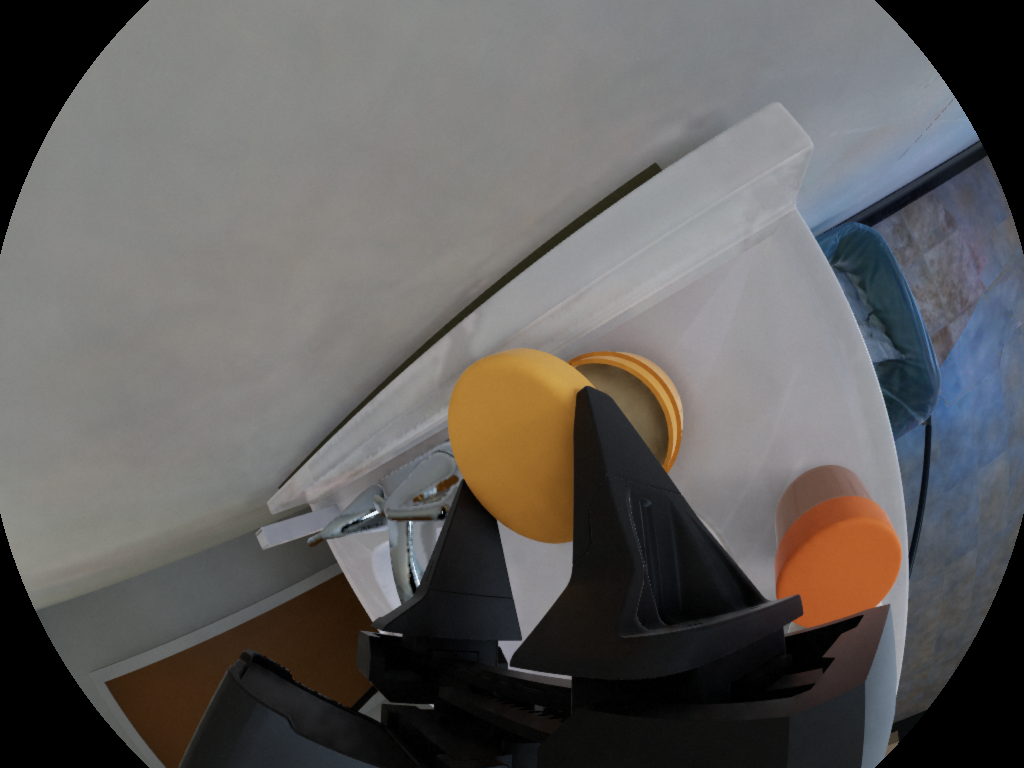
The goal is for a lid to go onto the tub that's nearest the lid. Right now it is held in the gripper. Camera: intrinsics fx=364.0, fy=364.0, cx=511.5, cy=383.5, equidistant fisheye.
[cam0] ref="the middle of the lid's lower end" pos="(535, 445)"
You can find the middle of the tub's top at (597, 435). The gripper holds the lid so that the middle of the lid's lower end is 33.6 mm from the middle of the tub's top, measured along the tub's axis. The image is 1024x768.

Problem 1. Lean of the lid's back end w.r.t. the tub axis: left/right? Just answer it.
left
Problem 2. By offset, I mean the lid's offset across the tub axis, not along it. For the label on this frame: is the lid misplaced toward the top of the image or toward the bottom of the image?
Top
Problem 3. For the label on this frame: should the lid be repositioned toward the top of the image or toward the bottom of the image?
Bottom
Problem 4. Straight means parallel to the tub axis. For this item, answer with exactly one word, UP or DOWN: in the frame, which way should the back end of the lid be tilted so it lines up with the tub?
UP
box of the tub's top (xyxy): [531, 358, 673, 504]
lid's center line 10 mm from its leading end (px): (518, 456)
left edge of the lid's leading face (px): (467, 423)
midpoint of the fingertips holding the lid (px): (522, 447)
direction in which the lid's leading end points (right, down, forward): [0.65, -0.28, 0.71]
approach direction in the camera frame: [0.55, -0.18, 0.81]
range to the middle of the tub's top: 16.0 cm
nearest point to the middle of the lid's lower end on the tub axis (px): (564, 463)
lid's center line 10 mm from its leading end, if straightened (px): (520, 454)
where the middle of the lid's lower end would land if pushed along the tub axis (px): (573, 421)
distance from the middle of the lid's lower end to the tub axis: 13 mm
